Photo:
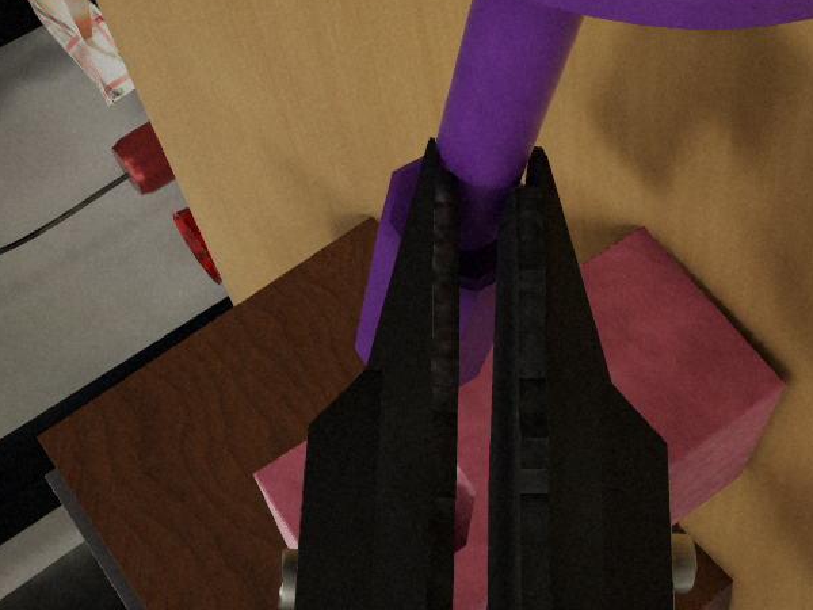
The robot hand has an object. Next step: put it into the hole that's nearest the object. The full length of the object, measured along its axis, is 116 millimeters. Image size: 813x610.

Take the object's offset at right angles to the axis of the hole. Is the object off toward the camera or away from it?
away
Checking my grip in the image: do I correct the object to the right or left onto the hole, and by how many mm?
Left, 6.0 mm
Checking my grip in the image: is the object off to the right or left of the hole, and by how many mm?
Right, 6.0 mm
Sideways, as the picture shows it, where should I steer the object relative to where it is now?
Further left
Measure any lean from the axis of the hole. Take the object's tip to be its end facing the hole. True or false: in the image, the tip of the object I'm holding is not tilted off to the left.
False
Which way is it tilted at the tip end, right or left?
left
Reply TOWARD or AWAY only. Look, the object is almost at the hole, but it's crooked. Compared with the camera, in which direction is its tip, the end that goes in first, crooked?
AWAY
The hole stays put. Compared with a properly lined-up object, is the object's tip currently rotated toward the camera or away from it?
The tip is rotated 5.2° away from the camera.
